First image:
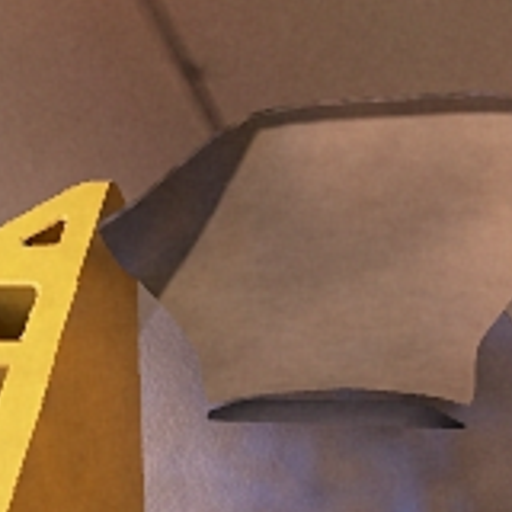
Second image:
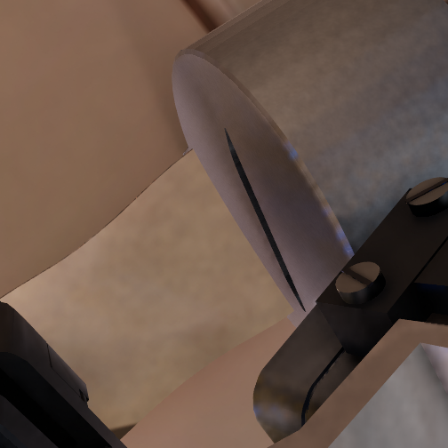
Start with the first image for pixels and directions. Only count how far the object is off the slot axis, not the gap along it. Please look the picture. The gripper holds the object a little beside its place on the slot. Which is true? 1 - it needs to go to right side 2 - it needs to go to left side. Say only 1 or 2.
1
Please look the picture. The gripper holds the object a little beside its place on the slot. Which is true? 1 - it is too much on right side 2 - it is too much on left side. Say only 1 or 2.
2
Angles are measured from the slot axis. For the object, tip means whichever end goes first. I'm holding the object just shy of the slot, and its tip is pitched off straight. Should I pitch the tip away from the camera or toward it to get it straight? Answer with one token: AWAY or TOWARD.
TOWARD
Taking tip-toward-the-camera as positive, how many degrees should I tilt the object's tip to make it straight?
2 degrees
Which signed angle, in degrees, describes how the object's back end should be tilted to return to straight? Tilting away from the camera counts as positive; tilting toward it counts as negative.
+2°
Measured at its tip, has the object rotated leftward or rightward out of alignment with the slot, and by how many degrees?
Rightward, 5°
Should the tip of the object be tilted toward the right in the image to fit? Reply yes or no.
no
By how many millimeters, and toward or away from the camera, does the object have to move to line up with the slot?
2 mm toward the camera.
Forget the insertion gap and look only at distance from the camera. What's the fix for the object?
Move it toward the camera.
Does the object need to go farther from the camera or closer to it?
Closer to the camera, by 2 mm.
